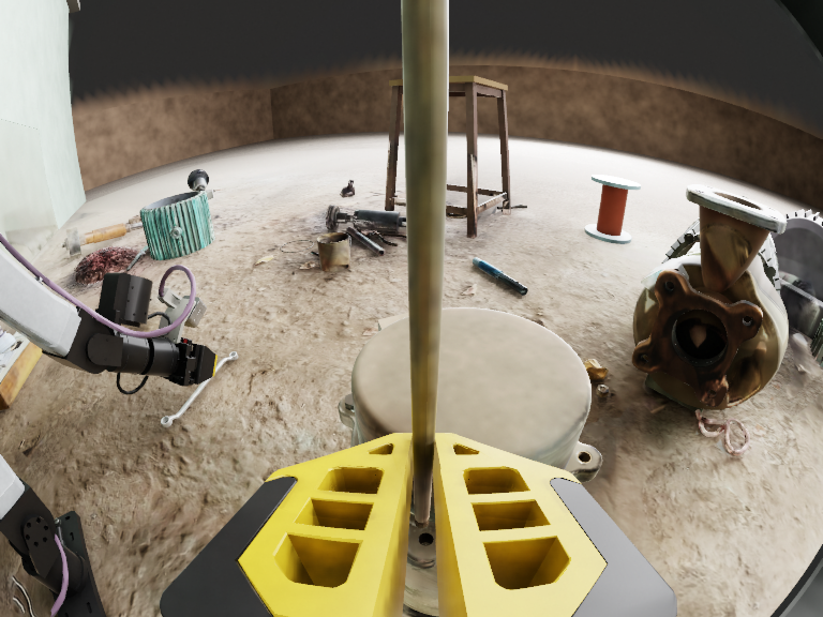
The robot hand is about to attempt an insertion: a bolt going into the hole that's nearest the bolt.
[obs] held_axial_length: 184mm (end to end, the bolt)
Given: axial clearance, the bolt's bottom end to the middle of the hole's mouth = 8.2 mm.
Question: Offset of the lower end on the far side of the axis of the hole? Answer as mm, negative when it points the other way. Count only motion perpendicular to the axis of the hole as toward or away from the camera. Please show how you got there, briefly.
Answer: Lower end at (421, 522), hole at (425, 539)
Gap along the axis ≈ 8.2 mm
Pushed straight in, it lands at (421, 531)
Its miss has a component of 7.9 px farther from the camera
Scale that way ≈ 2.17 px/mm
Offset = 7.9 / 2.17 = 3.6 mm
Answer: 3.6
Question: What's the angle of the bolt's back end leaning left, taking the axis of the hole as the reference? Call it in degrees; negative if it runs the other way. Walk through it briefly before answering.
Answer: Lower end at (421, 522)
50 mm back along its center line: (423, 465)
If it were straight, that would be at (422, 443)
The difference has a component of 1.2 px right
At about 3.67 px/mm, that's 1.2 / 3.67 = 0.3 mm
Its back end leans asin(0.3 / 50) = 0° that way
Answer: 0
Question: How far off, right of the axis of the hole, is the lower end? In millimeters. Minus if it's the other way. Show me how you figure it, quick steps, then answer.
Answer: Lower end at (421, 522), hole at (425, 539)
Gap along the axis ≈ 8.2 mm
Pushed straight in, it lands at (421, 531)
Its miss has a component of 4.4 px left
Scale that way ≈ 2.55 px/mm
Offset = 4.4 / 2.55 = 1.7 mm
Answer: -1.7
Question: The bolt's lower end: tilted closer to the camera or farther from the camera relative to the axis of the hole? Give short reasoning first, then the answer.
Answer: If it were straight, the bolt would be seen about 27° from end-on
It's seen about 18° from end-on
Its back end leans 27 - 18 = 9° closer to the camera, so its lower end points farther from the camera
Answer: farther
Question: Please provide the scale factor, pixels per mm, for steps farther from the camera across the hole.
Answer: 2.2
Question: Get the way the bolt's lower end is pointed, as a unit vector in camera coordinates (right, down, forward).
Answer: [0.02, 0.78, 0.62]
